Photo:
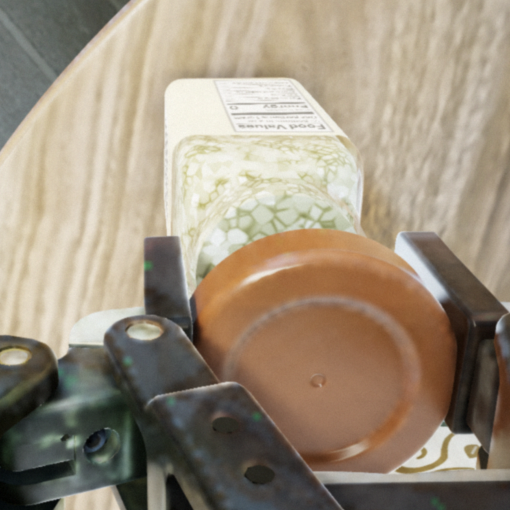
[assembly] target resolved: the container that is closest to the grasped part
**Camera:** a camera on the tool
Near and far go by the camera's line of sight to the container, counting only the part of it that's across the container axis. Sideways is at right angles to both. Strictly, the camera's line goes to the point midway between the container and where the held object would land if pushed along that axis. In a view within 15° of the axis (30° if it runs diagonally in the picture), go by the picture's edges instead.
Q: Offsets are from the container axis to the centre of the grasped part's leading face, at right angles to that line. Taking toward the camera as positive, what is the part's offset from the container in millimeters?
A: -2.2 mm
